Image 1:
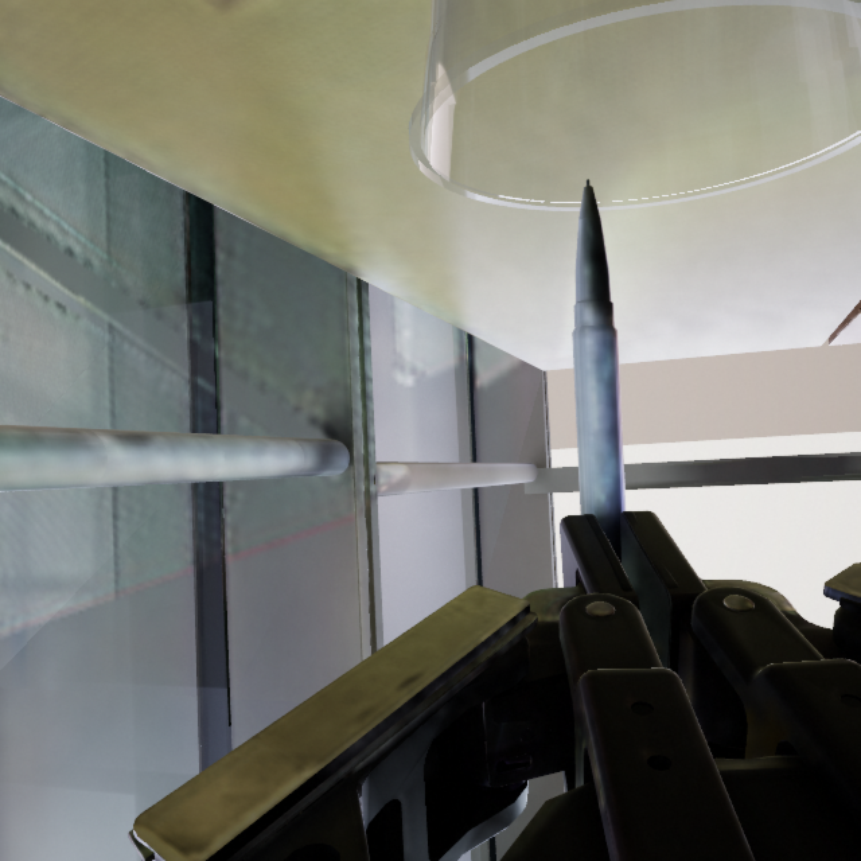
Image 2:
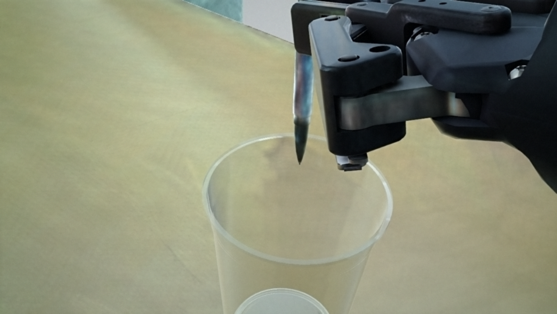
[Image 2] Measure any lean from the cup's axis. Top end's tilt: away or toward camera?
away
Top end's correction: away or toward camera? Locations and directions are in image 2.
toward
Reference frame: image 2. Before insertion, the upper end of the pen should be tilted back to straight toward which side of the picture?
Right
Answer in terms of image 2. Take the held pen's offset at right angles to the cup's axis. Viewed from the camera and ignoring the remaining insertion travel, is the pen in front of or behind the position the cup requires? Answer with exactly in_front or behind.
behind
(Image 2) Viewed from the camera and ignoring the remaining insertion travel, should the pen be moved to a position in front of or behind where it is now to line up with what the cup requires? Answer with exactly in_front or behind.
in_front
